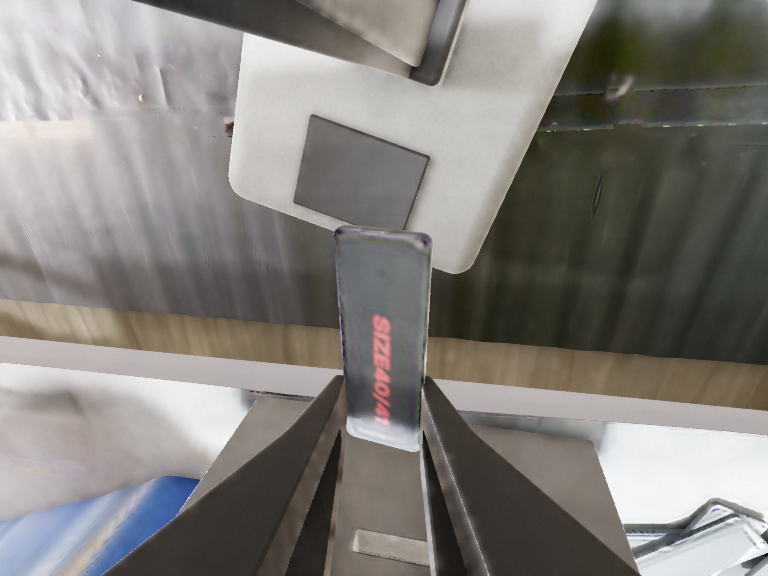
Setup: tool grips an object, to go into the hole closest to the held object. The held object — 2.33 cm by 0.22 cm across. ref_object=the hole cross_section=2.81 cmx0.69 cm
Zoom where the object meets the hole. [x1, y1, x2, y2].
[160, 106, 630, 576]
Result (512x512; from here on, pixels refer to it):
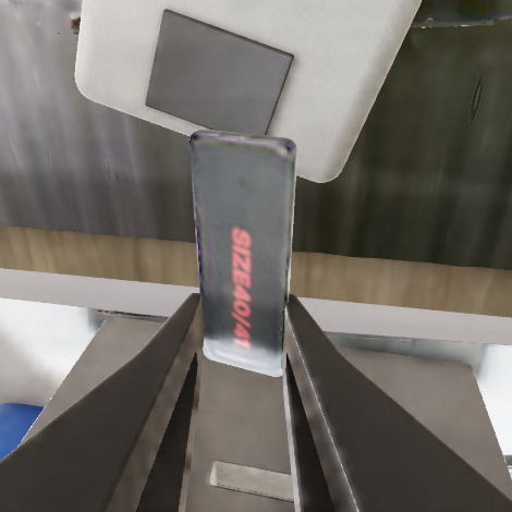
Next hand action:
Roll the object 7° counterclockwise, as seen from its back end. Shift the object 4.4 mm right and 12.0 mm towards the camera. Then slide it straight in.
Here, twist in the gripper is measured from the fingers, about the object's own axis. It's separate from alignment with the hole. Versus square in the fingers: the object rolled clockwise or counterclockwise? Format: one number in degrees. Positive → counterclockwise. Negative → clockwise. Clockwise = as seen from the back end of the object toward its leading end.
-18
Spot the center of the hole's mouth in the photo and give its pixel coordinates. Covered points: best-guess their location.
(258, 481)
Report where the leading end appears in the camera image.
(242, 366)
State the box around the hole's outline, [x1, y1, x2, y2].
[208, 460, 308, 504]
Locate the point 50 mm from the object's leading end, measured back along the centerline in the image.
(241, 210)
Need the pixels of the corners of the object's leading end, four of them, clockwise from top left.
(206, 353), (283, 373), (281, 380), (203, 358)
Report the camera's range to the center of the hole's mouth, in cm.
14.7 cm
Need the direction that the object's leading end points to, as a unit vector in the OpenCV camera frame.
[0.00, 0.88, 0.47]
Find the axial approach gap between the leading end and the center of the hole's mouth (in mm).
33.0 mm
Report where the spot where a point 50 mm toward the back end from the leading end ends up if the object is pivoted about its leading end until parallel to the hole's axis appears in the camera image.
(240, 208)
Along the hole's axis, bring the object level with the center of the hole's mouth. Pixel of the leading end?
(243, 441)
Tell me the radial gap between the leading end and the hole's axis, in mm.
12.8 mm
